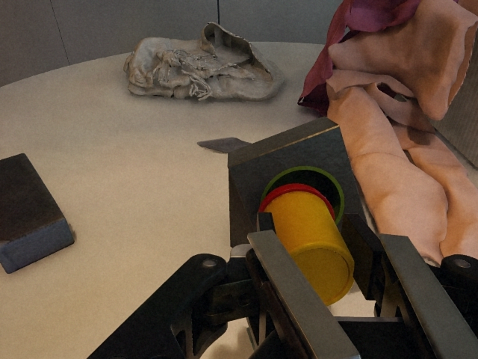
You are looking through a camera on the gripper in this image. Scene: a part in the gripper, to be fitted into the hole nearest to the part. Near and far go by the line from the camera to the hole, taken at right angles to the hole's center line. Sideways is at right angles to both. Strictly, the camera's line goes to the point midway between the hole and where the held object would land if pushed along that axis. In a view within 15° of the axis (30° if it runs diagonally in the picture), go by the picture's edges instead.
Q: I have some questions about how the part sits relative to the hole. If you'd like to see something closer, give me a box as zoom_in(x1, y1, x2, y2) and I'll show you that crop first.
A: zoom_in(220, 110, 400, 290)
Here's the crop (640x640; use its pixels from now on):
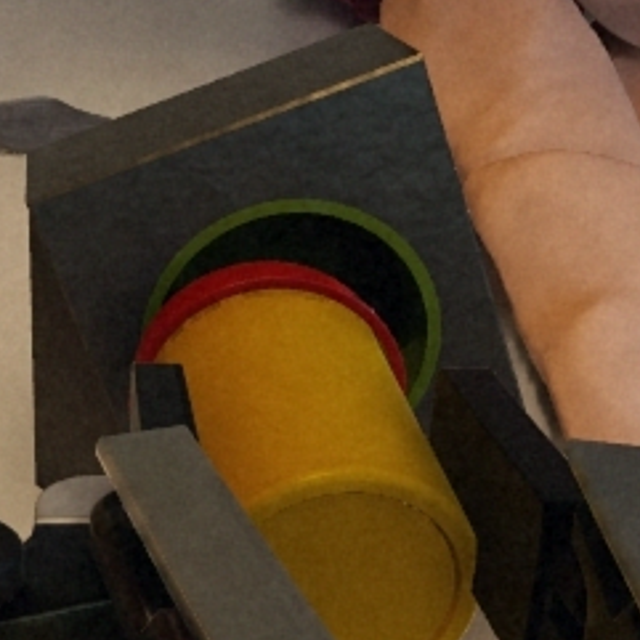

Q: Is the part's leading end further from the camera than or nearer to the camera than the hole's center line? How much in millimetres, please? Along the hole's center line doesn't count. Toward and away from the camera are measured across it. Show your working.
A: Leading end at (257, 376), hole at (290, 343)
Gap along the axis ≈ 1.9 mm
Pushed straight in, it lands at (255, 371)
Its miss has a component of 12.5 px further from the camera
Scale that way ≈ 5.48 px/mm
Offset = 12.5 / 5.48 = 2.3 mm
Answer: Further, 2.3 mm

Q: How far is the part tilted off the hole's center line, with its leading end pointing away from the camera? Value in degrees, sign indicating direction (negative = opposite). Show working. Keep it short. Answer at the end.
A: Leading end at (257, 376)
50 mm back along its center line: (326, 561)
If it were straight, that would be at (322, 541)
The difference has a component of 21.0 px further from the camera
At about 6.75 px/mm, that's 21.0 / 6.75 = 3.1 mm
Its tail end leans asin(3.1 / 50) = 4° that way, so its leading end points nearer to the camera
Answer: -4
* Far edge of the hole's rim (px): (338, 454)
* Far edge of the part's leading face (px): (301, 474)
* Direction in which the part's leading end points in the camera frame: [-0.03, -0.38, 0.92]
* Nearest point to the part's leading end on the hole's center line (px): (292, 347)
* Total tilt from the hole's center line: 4 degrees
